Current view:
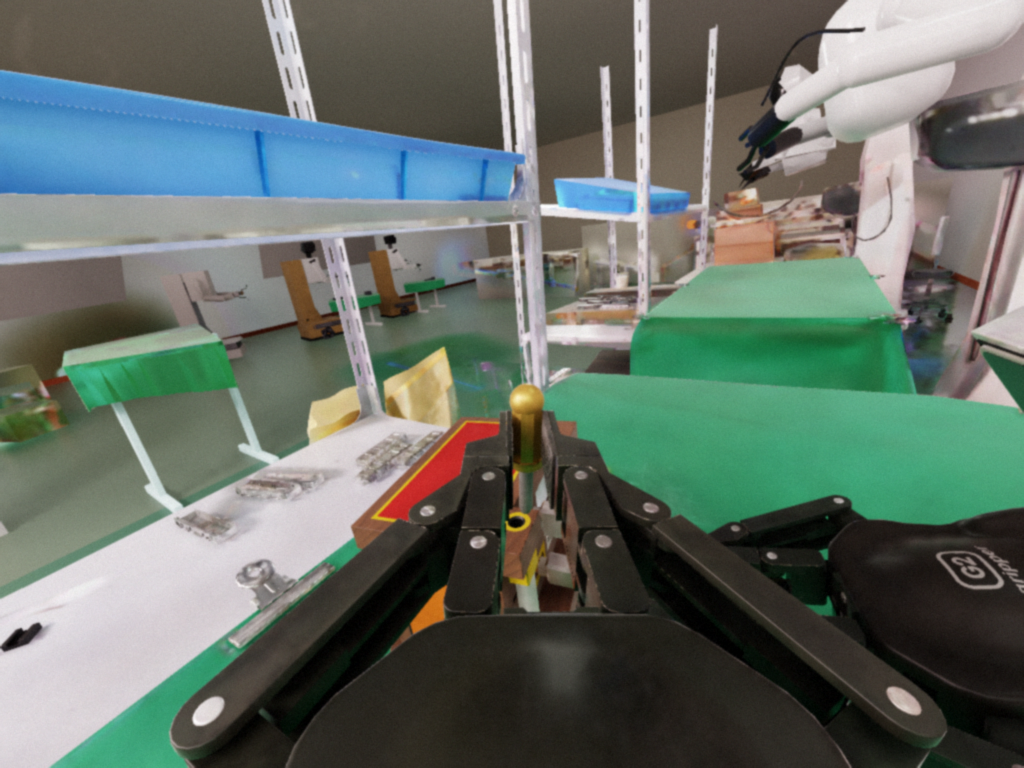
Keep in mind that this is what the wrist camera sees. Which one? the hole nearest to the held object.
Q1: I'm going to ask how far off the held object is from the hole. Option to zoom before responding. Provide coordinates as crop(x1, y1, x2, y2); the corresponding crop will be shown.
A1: crop(460, 440, 580, 560)
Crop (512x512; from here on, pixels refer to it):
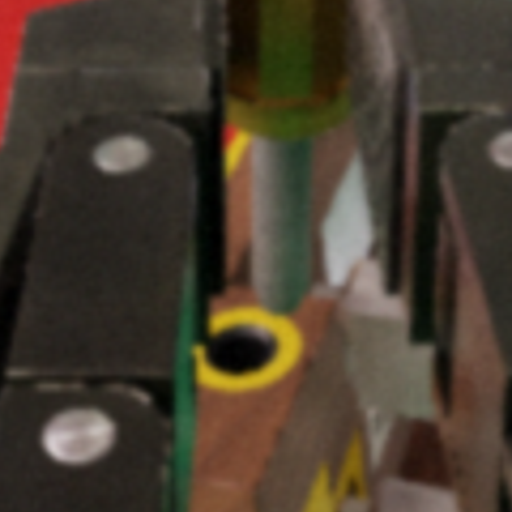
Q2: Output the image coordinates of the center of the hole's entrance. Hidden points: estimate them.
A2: (241, 348)
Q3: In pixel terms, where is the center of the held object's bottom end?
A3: (280, 305)
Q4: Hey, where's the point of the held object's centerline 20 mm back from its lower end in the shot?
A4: (282, 138)
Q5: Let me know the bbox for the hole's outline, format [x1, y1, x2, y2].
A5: [208, 325, 274, 371]
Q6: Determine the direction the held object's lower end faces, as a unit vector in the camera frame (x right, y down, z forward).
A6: [0.00, 0.94, 0.33]
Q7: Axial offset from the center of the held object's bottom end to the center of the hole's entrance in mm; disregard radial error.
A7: 7.6 mm
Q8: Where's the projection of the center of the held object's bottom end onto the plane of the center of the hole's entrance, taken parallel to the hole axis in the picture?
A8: (287, 364)
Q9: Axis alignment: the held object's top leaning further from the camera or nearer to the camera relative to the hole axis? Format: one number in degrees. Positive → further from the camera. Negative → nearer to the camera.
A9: 0.4
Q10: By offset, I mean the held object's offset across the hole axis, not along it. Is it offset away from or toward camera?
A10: Toward
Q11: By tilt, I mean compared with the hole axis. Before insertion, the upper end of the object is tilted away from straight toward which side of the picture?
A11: Right
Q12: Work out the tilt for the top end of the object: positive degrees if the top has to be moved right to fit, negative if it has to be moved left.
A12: -6.8°
